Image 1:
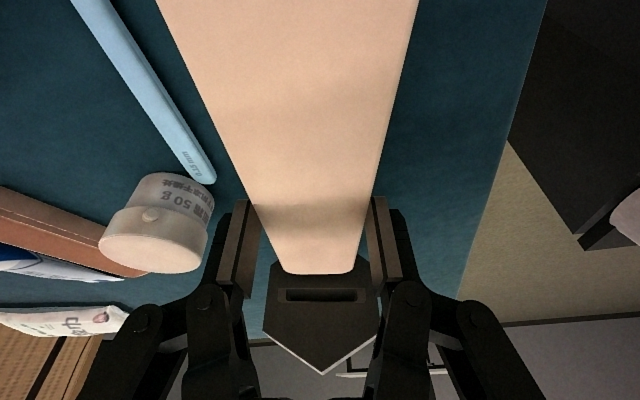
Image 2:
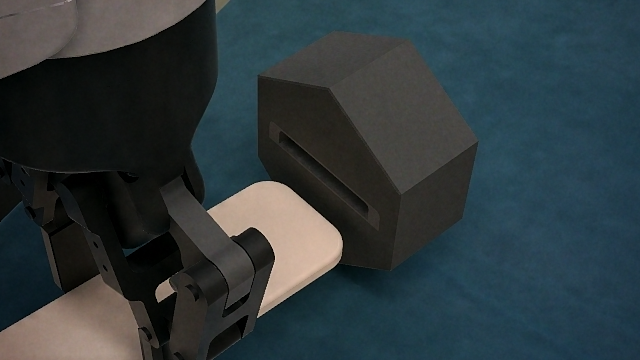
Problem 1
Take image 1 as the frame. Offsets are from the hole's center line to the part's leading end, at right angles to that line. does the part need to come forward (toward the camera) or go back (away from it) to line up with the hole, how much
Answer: forward, 17 mm
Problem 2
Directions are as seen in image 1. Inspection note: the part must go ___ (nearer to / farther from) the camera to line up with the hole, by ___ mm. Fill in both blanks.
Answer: Nearer to, 17 mm
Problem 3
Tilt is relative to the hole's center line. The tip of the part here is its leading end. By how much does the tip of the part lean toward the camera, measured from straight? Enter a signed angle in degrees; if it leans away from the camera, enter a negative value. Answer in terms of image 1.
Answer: -3.7°
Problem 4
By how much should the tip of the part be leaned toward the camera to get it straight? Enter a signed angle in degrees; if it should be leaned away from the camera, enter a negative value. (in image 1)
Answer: 3.7°
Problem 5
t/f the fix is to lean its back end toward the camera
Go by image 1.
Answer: false
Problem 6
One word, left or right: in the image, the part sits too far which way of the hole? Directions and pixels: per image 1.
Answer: left
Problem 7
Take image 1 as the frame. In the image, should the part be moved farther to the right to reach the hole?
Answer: Yes
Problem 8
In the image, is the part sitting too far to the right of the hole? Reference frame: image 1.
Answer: No
